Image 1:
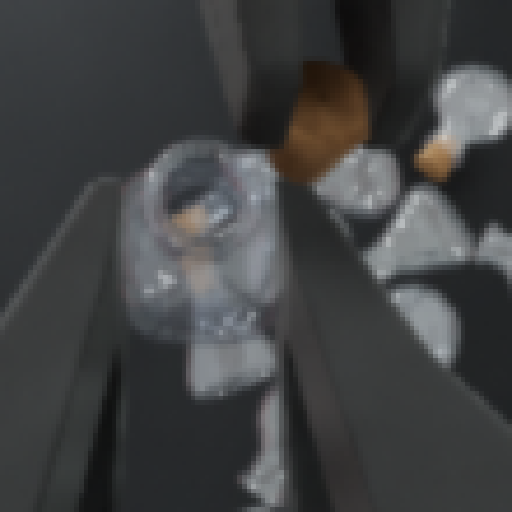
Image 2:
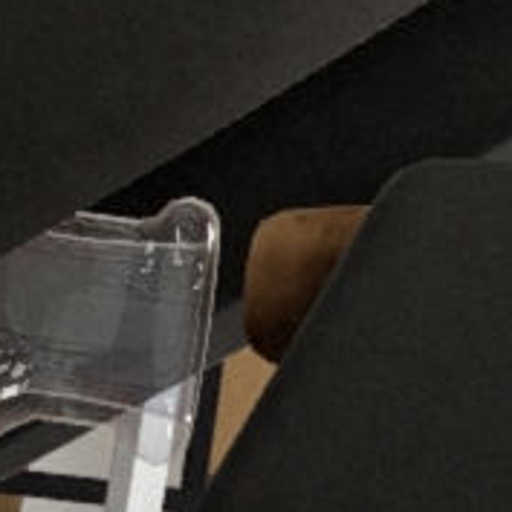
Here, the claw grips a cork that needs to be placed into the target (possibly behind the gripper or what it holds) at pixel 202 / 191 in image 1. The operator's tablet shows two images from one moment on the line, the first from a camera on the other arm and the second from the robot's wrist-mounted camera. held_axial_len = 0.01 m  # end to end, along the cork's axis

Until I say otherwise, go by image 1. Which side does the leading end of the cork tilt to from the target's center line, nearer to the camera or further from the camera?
nearer

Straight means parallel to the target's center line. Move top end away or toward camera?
toward

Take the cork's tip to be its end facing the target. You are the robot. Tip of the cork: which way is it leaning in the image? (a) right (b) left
b

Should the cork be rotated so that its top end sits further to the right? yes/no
no

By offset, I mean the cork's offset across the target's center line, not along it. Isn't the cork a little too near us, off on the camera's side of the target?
No

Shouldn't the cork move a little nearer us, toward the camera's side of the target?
Yes
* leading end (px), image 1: (296, 159)
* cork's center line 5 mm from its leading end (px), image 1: (313, 128)
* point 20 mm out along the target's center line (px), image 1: (204, 87)
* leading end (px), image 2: (252, 282)
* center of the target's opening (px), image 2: (199, 333)
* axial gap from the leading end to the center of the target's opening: 2.0 mm
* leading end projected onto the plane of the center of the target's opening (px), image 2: (199, 276)
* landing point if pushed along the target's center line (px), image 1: (294, 168)

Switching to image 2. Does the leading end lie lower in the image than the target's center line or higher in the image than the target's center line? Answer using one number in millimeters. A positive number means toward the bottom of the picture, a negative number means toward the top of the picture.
-2.2

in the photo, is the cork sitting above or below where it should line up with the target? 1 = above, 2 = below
1
